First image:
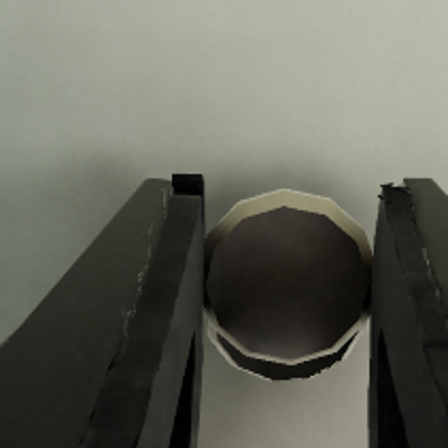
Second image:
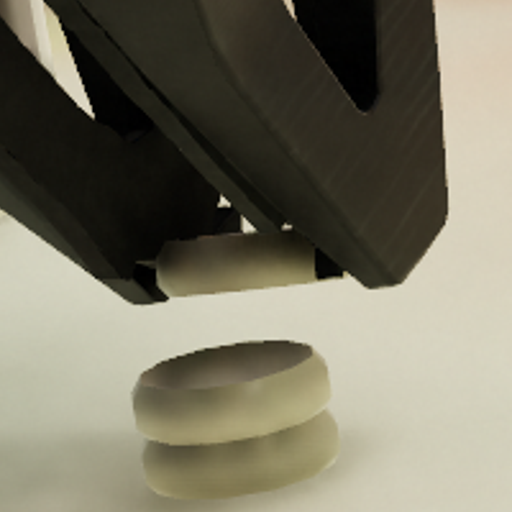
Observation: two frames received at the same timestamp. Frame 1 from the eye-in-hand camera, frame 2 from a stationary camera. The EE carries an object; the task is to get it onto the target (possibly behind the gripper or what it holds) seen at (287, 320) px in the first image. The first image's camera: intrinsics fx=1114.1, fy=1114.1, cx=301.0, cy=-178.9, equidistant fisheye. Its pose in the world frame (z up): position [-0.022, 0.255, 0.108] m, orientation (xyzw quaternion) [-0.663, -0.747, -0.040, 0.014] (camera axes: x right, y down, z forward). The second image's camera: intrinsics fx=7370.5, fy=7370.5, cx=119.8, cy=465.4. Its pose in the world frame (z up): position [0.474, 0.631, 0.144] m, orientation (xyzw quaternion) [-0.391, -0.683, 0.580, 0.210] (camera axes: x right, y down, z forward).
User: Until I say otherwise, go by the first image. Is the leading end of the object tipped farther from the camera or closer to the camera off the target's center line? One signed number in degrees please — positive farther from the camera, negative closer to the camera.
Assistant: +11.7

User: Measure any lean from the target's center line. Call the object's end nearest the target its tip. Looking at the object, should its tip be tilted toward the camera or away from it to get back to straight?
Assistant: toward

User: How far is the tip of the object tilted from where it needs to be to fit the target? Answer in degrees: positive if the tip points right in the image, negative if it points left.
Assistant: +1.8°

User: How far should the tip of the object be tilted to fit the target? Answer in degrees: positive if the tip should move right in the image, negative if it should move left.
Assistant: -1.8°

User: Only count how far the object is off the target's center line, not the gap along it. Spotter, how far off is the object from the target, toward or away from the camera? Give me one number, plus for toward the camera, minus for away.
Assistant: +7.4 mm
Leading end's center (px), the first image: (287, 272)
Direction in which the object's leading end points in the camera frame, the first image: [-0.02, 0.16, 0.99]
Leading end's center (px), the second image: (260, 287)
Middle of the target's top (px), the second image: (226, 365)
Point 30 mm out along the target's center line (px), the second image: (164, 0)
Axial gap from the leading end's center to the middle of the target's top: 4.4 mm
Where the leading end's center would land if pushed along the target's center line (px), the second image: (268, 339)
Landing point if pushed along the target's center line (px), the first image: (284, 253)
